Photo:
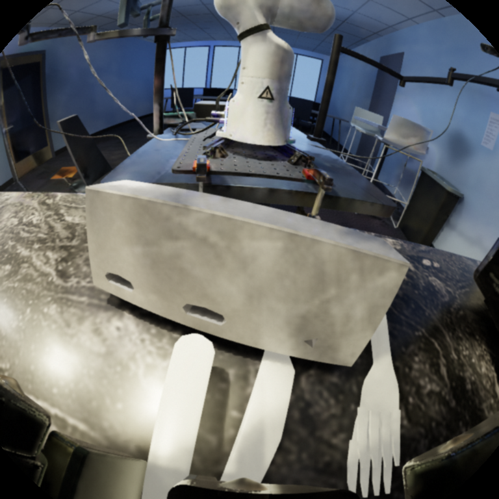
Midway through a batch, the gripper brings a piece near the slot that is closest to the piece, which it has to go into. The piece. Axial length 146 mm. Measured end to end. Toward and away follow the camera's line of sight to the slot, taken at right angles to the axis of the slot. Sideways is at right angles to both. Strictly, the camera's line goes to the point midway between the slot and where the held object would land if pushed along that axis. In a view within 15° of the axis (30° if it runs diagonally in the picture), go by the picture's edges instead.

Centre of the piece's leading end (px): [197, 334]
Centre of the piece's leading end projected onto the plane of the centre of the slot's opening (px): [208, 315]
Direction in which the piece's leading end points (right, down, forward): [0.04, -0.58, 0.82]
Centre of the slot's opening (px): [203, 313]

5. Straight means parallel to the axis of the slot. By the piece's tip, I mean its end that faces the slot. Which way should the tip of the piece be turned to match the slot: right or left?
Right

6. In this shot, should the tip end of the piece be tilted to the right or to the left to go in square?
It should be tilted to the right.
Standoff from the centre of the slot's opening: 11 mm

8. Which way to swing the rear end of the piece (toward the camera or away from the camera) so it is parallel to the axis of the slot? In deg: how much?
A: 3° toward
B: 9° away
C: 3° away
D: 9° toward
D

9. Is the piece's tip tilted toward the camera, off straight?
Yes.
